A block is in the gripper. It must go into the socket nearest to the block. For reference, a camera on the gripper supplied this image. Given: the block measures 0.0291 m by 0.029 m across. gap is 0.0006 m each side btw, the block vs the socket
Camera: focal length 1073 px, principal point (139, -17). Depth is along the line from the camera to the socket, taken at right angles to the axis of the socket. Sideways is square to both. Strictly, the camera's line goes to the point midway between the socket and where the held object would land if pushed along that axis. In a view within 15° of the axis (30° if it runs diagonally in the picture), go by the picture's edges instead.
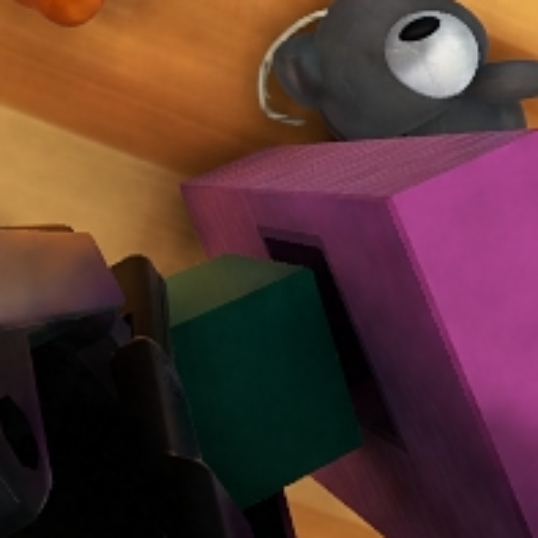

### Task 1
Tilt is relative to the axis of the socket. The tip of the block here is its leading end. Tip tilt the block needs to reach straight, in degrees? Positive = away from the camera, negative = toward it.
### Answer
-12°

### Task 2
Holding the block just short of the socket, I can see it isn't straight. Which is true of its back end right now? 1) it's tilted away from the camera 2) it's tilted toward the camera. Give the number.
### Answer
2

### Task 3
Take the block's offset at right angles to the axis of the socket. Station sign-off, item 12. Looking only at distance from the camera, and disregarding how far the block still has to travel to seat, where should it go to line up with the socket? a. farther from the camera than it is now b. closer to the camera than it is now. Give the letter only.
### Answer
b

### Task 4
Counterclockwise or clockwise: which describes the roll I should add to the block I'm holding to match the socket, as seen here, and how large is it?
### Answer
Counterclockwise, 5°.
